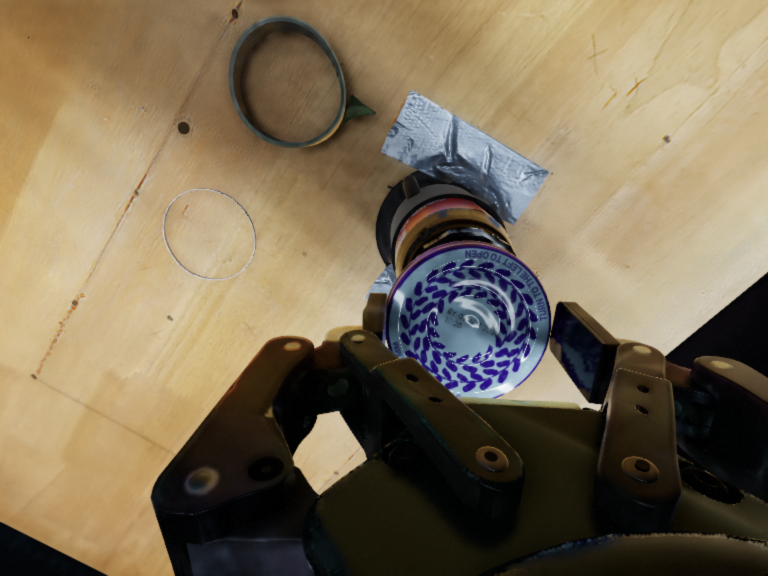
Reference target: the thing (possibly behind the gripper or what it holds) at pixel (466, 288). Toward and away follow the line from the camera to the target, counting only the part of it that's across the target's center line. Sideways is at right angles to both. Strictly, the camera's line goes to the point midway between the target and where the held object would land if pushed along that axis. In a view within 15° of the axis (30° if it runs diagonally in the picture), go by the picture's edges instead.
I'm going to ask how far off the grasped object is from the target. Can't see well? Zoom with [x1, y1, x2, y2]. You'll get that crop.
[300, 110, 620, 430]
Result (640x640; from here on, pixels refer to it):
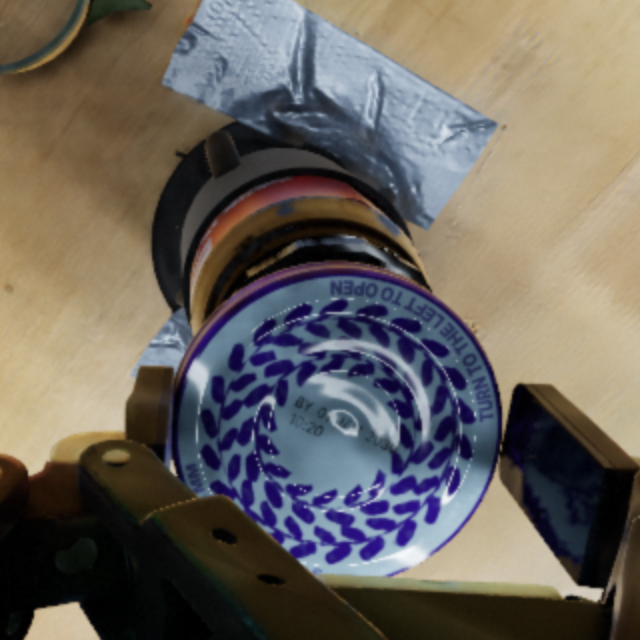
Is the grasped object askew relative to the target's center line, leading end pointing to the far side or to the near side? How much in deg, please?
far side, 8 deg
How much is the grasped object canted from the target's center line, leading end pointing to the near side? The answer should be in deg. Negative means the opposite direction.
-8
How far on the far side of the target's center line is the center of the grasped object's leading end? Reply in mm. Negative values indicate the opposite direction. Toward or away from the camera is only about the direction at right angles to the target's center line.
-4.1
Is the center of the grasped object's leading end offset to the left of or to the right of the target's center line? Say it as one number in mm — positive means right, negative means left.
-6.5
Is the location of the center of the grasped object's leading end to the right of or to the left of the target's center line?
left
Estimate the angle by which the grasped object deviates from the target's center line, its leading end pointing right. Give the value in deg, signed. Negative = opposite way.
-4
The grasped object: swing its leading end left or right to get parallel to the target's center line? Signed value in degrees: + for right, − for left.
4
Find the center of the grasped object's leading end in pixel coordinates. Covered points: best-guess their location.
[328, 422]
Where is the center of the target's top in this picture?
[332, 357]
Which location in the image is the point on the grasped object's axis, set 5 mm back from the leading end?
[332, 429]
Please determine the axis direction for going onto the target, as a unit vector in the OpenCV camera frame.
[0.03, -0.34, 0.94]
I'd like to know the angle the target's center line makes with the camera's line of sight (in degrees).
22 deg
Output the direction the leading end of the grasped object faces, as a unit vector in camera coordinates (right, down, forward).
[0.02, -0.18, 0.98]
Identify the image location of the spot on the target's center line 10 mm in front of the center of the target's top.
[338, 371]
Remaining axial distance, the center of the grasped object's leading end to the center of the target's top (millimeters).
42.5 mm
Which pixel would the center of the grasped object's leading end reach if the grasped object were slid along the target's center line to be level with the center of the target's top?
[302, 353]
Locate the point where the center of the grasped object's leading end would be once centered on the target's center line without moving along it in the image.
[365, 427]
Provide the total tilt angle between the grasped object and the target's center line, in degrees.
9 deg
